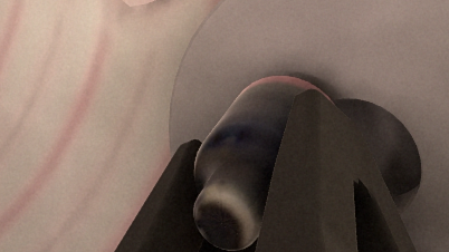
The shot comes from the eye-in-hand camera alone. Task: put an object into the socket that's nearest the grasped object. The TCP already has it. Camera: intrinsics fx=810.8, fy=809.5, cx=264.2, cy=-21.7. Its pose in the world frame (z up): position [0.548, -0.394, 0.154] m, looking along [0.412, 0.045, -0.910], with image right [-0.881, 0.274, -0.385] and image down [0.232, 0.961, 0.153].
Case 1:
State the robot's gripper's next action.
Tilt the object's tail end 5° to the left and 3° toward the top of the picture, pivoting on its leading end. Shift the object 11.0 mm to the right and 5.2 mm toward the bottom of the picture. Then guide it straight in.
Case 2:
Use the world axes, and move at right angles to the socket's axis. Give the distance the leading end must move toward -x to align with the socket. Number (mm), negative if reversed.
8.9
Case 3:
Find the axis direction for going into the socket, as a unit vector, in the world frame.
[0.00, 0.00, -1.00]
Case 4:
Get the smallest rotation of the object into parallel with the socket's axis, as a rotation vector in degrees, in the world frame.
[5, 4, 0]
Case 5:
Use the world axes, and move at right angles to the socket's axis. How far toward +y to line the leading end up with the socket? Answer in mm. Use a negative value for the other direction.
8.2
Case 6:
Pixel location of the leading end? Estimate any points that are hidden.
[287, 132]
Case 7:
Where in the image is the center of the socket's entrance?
[355, 162]
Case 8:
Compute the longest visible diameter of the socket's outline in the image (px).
136 px
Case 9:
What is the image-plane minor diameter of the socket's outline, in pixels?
118 px
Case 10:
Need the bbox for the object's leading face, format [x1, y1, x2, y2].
[230, 74, 347, 188]
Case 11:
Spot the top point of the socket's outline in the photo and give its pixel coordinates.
[356, 98]
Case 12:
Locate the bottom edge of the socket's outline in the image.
[354, 224]
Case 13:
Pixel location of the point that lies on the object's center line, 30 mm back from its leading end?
[226, 217]
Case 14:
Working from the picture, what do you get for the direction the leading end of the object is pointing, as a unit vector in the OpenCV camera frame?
[0.30, -0.21, 0.93]
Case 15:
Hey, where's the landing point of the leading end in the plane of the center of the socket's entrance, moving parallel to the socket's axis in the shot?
[295, 125]
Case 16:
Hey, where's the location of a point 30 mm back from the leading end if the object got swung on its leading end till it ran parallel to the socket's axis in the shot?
[208, 203]
